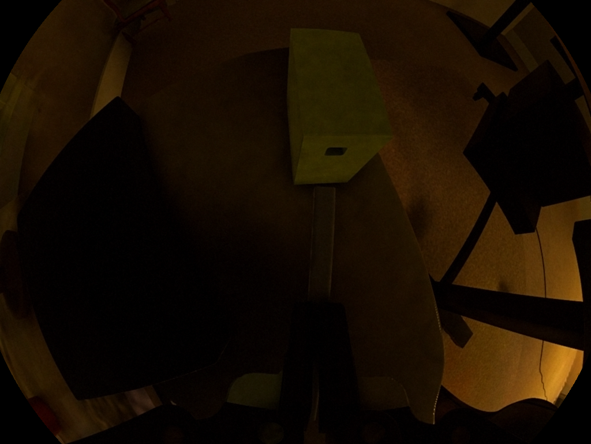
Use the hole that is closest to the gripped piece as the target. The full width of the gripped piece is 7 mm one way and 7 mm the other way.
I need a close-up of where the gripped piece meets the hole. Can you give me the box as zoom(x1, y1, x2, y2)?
zoom(220, 90, 420, 290)
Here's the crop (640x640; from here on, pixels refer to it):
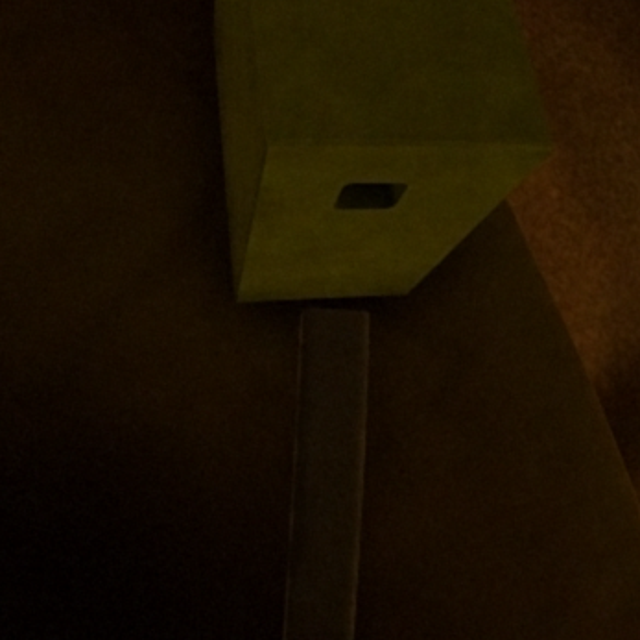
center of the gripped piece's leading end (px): [333, 316]
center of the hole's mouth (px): [370, 196]
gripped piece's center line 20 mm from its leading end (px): [325, 504]
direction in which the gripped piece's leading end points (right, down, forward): [0.06, -1.00, 0.08]
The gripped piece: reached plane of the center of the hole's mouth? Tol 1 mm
no
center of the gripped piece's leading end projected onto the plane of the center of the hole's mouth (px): [319, 192]
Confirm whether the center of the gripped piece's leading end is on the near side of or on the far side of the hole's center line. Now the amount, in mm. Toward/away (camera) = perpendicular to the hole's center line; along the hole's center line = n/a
3 mm to the near side
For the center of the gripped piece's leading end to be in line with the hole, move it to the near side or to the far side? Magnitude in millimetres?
3 mm to the far side
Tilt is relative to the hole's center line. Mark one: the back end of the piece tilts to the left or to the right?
left
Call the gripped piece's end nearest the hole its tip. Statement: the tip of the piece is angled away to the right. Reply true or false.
true
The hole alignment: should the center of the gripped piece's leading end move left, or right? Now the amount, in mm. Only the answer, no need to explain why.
6 mm right
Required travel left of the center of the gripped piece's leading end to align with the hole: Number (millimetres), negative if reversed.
-6
